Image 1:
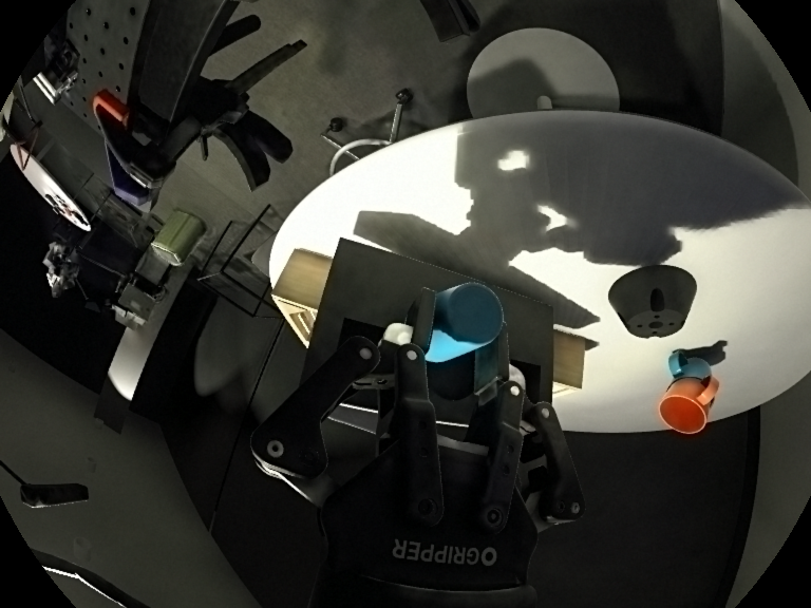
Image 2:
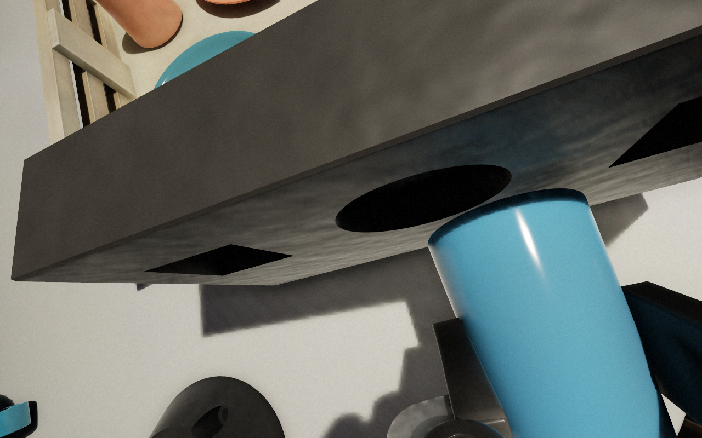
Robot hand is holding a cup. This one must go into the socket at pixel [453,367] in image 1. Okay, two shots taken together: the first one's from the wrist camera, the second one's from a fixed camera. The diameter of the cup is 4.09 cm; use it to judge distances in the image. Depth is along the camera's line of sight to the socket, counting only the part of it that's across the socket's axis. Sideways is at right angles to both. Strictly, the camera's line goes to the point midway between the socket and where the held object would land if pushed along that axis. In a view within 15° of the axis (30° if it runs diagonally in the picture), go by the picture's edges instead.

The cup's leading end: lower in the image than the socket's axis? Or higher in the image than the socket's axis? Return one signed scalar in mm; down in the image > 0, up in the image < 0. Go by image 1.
-27
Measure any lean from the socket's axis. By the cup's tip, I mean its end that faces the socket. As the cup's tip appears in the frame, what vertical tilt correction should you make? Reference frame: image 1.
Tip tilted down
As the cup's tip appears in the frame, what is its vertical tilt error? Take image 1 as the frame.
Tip tilted up
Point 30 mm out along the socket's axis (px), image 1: x=477, y=359
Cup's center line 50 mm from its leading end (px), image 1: x=473, y=314
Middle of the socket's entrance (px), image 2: x=419, y=206
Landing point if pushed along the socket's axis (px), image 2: x=492, y=204
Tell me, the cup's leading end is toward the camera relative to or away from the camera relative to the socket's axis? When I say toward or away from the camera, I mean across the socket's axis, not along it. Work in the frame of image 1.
Toward
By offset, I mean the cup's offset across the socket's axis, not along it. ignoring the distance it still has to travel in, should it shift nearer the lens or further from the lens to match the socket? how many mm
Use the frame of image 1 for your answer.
further from the lens, 3 mm
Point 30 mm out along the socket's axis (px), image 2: x=454, y=334
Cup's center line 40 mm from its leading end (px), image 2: x=562, y=384
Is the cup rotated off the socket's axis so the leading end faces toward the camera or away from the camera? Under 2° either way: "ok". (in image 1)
Away
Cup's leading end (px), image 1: x=436, y=329
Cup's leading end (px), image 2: x=500, y=225
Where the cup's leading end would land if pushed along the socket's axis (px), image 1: x=432, y=331
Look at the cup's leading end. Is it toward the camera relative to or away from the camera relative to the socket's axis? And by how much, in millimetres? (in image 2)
Away, 21 mm
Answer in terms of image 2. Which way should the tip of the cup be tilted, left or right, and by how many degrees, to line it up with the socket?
Right, 2 degrees
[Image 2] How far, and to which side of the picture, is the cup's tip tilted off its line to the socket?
2° to the left
